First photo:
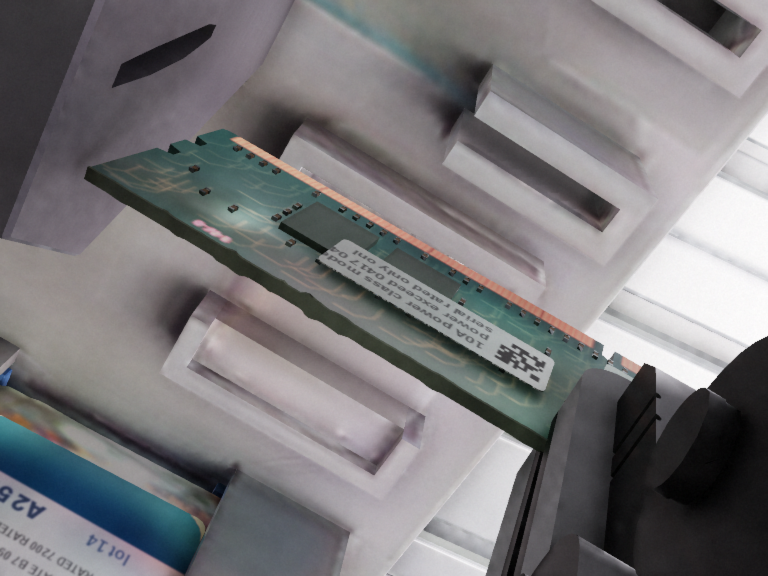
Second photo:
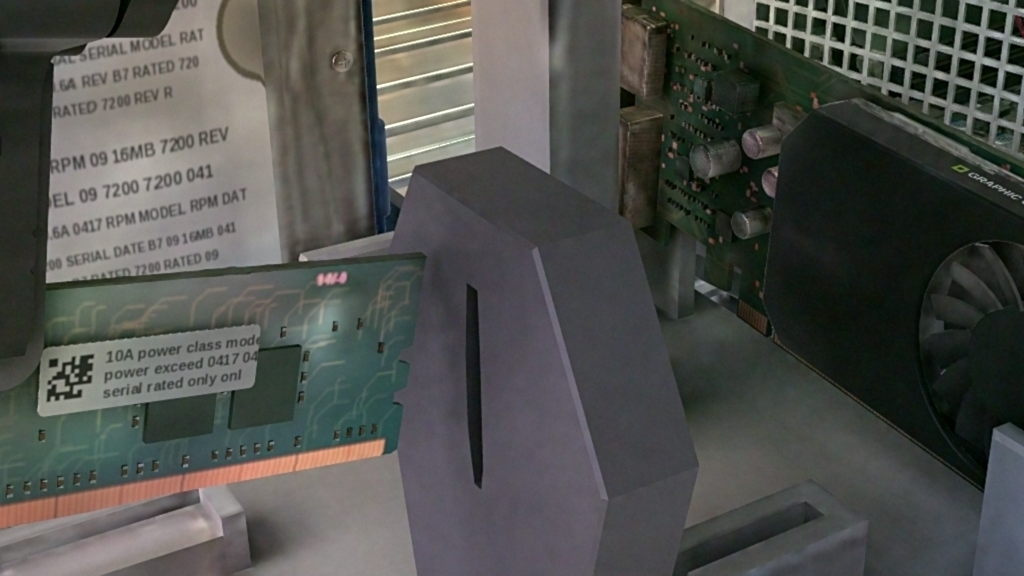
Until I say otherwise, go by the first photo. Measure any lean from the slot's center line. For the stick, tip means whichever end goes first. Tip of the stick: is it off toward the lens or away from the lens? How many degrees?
Away from the lens, 13.5°
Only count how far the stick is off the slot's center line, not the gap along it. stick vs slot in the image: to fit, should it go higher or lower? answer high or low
high
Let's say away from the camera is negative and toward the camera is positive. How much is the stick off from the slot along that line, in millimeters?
-2.3 mm
